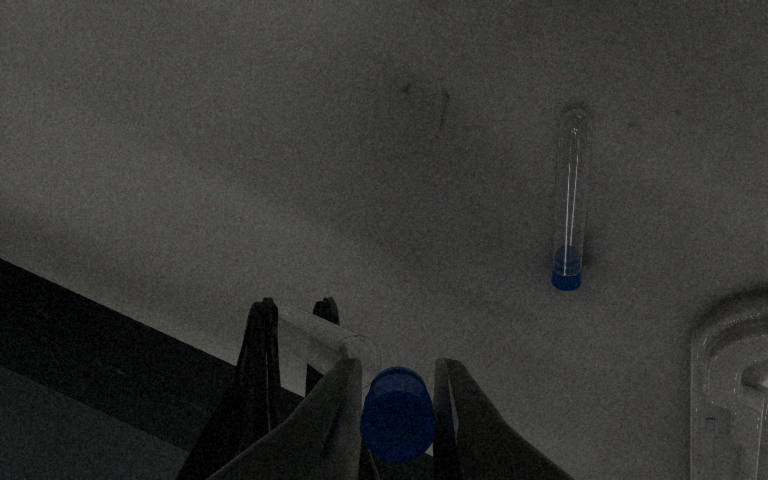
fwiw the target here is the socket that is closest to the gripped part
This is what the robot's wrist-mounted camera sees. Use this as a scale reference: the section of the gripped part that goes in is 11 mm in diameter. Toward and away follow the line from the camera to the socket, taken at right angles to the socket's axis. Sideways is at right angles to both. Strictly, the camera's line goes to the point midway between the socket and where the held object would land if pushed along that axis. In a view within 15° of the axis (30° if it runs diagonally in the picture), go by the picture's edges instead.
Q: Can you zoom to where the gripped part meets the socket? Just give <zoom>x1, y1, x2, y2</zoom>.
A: <zoom>280, 290, 470, 480</zoom>
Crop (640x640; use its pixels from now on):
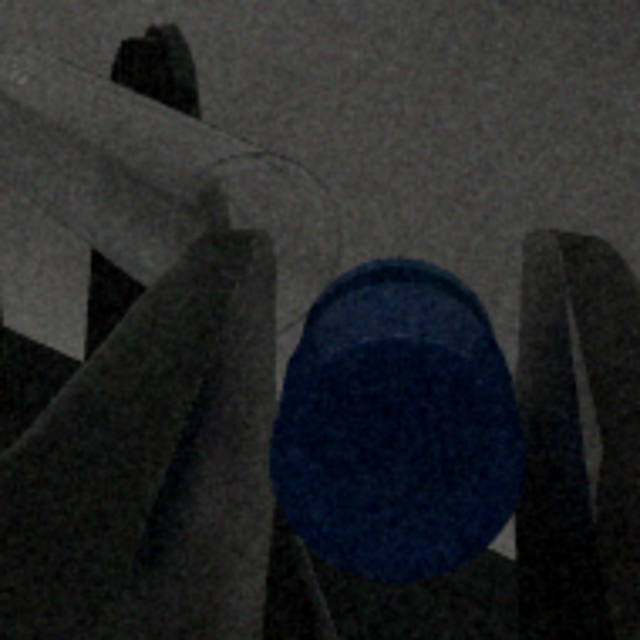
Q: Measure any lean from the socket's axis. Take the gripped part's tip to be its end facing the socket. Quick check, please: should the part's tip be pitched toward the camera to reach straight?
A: Yes
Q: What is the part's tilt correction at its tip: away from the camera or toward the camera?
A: The tip needs 14° toward the camera.
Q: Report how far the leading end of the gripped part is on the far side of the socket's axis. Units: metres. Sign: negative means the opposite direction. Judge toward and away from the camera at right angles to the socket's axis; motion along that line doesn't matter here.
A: 0.0032
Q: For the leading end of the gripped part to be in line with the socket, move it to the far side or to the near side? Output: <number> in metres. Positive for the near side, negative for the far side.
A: 0.0032
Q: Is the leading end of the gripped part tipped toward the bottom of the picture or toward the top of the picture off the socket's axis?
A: up
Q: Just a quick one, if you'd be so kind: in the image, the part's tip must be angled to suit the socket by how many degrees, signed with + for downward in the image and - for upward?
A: +18°
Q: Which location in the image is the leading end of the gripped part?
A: [398, 341]
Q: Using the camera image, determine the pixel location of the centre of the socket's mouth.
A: [253, 247]
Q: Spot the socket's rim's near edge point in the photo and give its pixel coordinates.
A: [179, 204]
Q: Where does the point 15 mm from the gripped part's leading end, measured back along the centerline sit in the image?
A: [397, 448]
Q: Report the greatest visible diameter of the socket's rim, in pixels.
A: 183 px
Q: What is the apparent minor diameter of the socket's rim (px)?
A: 167 px
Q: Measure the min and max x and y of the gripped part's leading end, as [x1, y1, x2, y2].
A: [301, 249, 494, 433]
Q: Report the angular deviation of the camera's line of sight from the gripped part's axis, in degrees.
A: 21°
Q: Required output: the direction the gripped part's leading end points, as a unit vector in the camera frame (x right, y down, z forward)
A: [0.02, -0.16, 0.99]
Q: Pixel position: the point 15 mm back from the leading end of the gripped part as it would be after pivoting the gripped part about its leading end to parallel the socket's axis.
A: [504, 404]
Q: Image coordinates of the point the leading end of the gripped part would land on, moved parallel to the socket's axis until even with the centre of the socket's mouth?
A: [290, 277]
